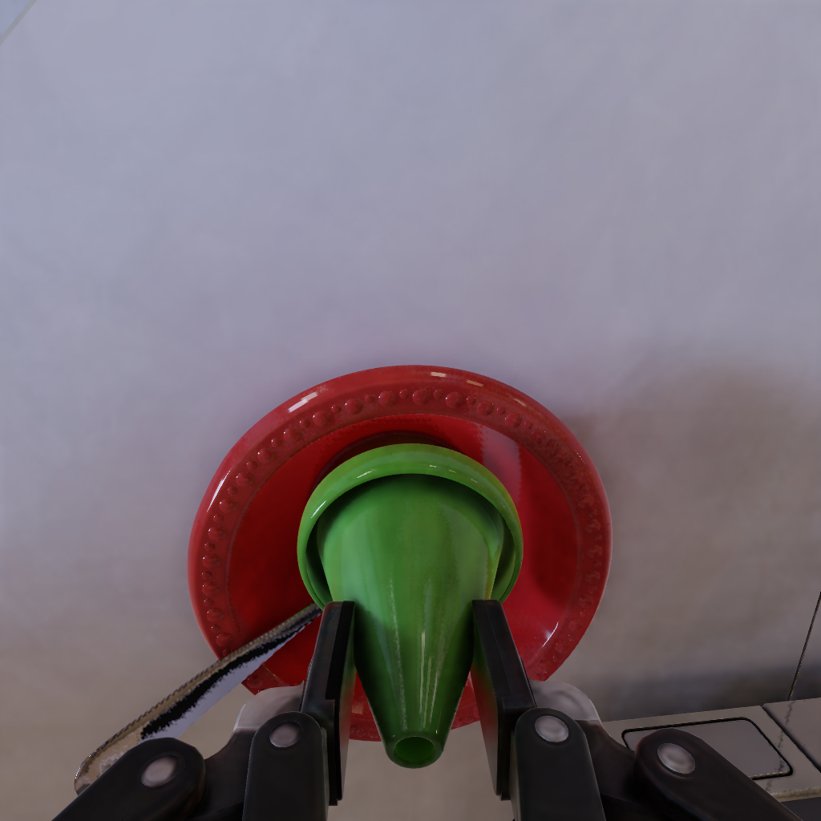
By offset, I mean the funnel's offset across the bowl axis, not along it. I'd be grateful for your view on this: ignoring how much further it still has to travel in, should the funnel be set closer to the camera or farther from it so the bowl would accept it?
farther
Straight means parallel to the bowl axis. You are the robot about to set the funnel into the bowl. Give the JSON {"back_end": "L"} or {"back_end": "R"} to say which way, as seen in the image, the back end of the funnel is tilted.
{"back_end": "L"}
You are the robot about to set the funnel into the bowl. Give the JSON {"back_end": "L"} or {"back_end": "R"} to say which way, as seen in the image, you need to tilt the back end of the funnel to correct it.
{"back_end": "R"}
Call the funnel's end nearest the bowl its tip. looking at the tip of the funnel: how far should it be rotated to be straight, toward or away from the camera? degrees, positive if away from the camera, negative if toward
+5.1°
